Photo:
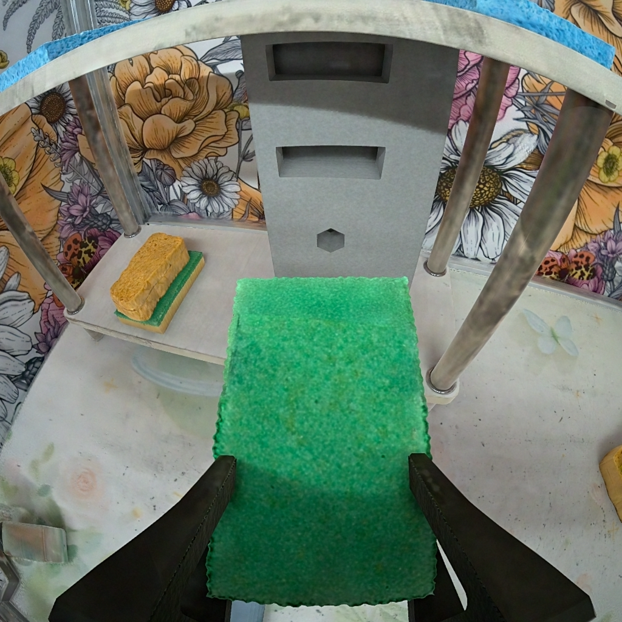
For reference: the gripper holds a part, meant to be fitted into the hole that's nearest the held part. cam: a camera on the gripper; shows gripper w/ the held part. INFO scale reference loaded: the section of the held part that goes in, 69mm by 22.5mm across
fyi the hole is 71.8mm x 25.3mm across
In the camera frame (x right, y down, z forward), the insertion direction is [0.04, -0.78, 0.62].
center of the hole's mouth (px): [330, 162]
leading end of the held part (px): [321, 291]
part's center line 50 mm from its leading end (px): [321, 409]
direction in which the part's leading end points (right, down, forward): [0.02, -0.85, 0.53]
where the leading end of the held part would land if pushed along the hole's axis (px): [323, 173]
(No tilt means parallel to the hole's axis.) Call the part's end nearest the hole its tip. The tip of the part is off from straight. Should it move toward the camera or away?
away
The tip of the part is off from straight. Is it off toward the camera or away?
toward
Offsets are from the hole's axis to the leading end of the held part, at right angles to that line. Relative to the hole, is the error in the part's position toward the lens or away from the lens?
Away from the lens
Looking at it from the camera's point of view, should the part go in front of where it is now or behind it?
front
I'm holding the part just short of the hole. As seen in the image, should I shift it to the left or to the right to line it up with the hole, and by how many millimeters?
To the right, 5 mm
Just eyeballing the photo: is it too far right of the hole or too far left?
It's too far left.
